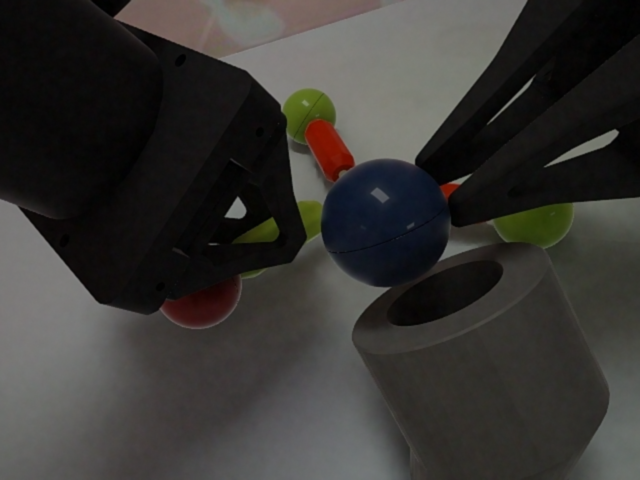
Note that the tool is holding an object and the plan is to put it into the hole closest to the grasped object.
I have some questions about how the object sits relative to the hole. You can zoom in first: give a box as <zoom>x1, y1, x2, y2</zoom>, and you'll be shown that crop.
<zoom>230, 60, 530, 360</zoom>
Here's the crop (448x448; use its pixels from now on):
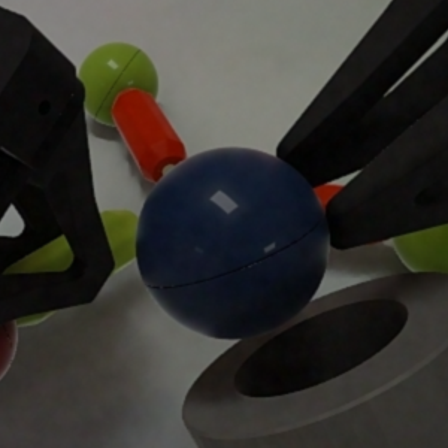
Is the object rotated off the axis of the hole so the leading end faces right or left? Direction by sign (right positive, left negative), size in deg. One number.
-5
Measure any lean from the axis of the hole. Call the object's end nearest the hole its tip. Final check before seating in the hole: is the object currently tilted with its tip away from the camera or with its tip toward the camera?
It is tilted with its tip 4° away from the camera.
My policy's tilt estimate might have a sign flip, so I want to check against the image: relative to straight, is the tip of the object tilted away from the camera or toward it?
The tip is tilted away from the camera.
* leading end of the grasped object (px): [264, 327]
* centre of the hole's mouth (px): [317, 345]
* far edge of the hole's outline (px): [302, 321]
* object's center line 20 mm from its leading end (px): [225, 230]
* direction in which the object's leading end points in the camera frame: [0.39, 0.89, 0.23]
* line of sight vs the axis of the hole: 70°
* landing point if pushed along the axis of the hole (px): [284, 367]
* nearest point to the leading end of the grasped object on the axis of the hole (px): [297, 306]
